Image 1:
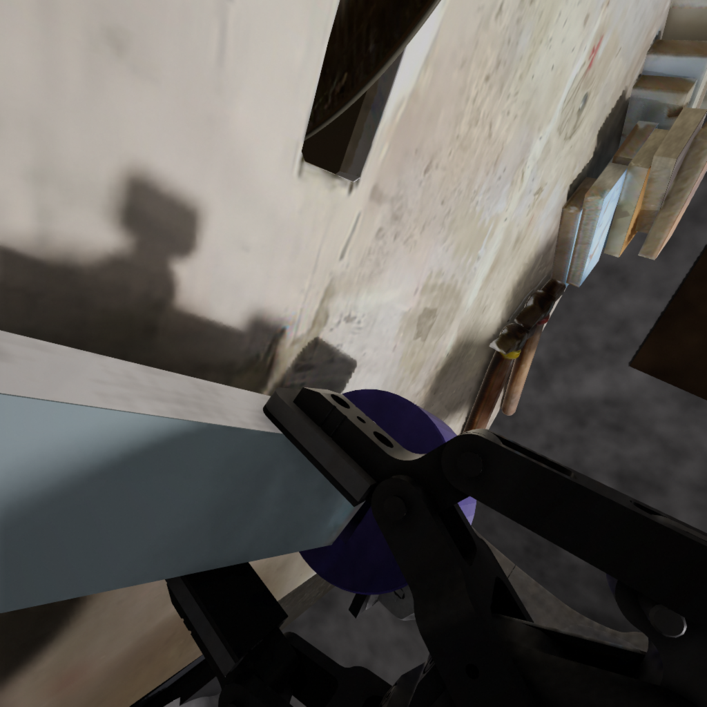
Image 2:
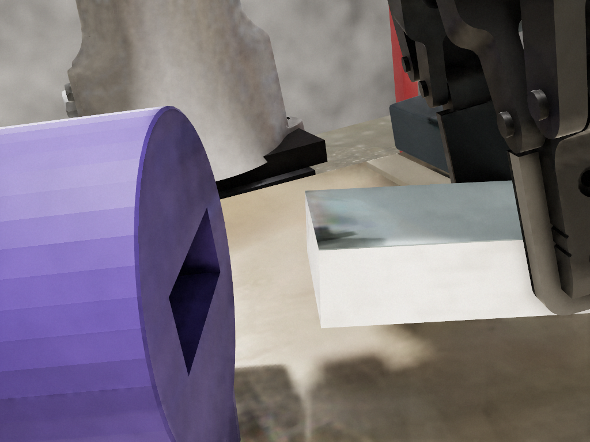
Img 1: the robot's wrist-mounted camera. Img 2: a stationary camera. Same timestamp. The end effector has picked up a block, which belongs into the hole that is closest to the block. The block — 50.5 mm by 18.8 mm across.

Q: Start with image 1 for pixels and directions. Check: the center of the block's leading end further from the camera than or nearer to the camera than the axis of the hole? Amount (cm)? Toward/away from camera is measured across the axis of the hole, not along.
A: Nearer, 1.32 cm
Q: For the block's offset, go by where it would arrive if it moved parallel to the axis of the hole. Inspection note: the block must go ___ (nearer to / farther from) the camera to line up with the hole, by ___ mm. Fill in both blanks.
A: Farther from, 13.2 mm
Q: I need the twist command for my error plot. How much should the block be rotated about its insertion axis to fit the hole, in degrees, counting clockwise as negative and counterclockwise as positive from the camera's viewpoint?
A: 6.3°
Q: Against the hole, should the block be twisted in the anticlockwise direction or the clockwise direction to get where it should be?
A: anticlockwise
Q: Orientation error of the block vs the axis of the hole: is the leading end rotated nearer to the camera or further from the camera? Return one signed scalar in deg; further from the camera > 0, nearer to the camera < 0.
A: -7.7
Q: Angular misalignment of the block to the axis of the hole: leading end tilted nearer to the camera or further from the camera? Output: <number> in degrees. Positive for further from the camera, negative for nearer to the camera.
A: -7.7
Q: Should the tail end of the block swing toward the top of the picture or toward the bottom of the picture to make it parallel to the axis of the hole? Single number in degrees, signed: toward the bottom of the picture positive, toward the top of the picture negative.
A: -0.5
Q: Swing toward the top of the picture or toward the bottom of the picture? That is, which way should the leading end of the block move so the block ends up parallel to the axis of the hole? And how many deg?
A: Down, 0.5 degrees
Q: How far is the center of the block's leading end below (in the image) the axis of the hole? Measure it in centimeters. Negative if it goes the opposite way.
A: -0.04
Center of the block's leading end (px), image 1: [353, 482]
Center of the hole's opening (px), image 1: [359, 483]
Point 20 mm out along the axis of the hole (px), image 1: [340, 483]
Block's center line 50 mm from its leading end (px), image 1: [264, 481]
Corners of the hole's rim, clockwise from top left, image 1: [372, 425], [406, 452], [345, 544], [315, 512]
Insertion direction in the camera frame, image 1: [0.45, 0.30, 0.84]
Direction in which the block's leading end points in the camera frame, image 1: [0.57, 0.27, 0.78]
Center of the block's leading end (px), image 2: [312, 250]
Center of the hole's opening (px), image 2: [198, 282]
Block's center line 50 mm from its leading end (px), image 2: [504, 240]
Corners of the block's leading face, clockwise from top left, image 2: [304, 190], [318, 249], [321, 328], [307, 251]
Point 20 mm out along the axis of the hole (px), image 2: [269, 275]
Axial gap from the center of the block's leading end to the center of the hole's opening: 3.34 cm
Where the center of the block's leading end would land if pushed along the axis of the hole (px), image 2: [185, 263]
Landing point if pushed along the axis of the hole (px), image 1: [383, 482]
